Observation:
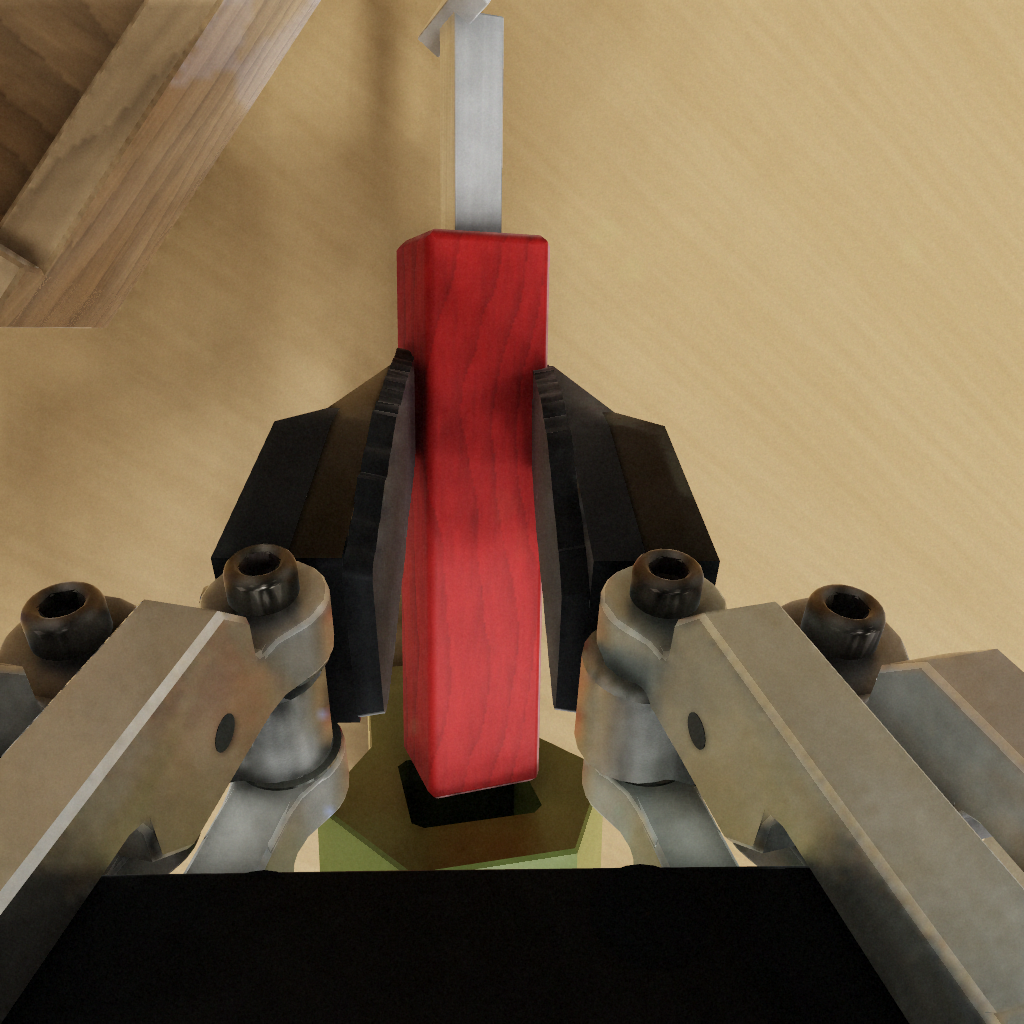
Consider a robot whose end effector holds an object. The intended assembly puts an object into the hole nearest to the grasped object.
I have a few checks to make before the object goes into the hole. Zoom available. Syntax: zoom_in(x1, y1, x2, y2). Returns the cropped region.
zoom_in(180, 290, 810, 920)
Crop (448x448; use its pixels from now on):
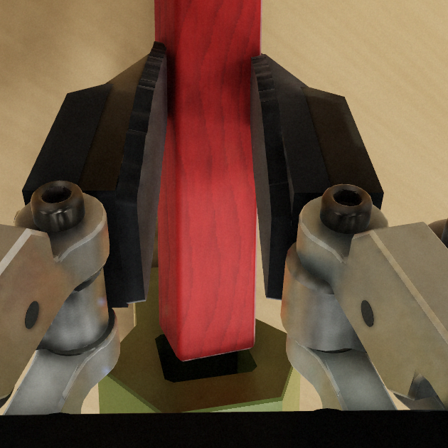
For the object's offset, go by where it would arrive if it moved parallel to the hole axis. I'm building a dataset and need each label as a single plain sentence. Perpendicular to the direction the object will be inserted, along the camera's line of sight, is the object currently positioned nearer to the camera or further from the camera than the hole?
It is positioned further from the camera.
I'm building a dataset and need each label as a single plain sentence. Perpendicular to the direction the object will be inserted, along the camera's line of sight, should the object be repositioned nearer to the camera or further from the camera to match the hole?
It should be repositioned nearer to the camera.
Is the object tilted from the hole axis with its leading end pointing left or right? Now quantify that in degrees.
0°
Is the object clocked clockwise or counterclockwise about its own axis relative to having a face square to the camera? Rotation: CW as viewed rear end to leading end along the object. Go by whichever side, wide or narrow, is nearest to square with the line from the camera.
counterclockwise
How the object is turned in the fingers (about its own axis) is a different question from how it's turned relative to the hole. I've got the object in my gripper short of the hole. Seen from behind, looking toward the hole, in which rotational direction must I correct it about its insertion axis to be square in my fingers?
Clockwise
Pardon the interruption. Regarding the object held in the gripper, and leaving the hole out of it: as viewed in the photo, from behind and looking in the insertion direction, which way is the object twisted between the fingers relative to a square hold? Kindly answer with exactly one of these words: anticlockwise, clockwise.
anticlockwise
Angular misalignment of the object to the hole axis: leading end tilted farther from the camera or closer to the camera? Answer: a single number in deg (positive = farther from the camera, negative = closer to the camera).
0
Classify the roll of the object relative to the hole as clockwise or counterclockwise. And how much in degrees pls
7° counterclockwise
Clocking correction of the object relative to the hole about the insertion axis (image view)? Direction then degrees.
CW 7 deg
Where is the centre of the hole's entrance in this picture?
[204, 352]
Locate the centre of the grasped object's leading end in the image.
[205, 338]
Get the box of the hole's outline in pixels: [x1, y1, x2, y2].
[154, 325, 259, 383]
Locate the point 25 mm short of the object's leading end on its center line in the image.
[206, 234]
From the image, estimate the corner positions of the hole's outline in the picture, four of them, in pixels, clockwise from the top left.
[154, 335], [235, 325], [259, 370], [165, 383]
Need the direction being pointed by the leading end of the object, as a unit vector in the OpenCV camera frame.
[-0.01, 0.98, 0.21]
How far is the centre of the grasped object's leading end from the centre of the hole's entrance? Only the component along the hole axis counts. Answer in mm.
2.2 mm
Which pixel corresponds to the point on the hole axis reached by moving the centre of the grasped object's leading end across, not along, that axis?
[203, 343]
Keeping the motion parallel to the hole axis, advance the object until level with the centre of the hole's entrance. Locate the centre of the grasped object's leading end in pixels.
[205, 347]
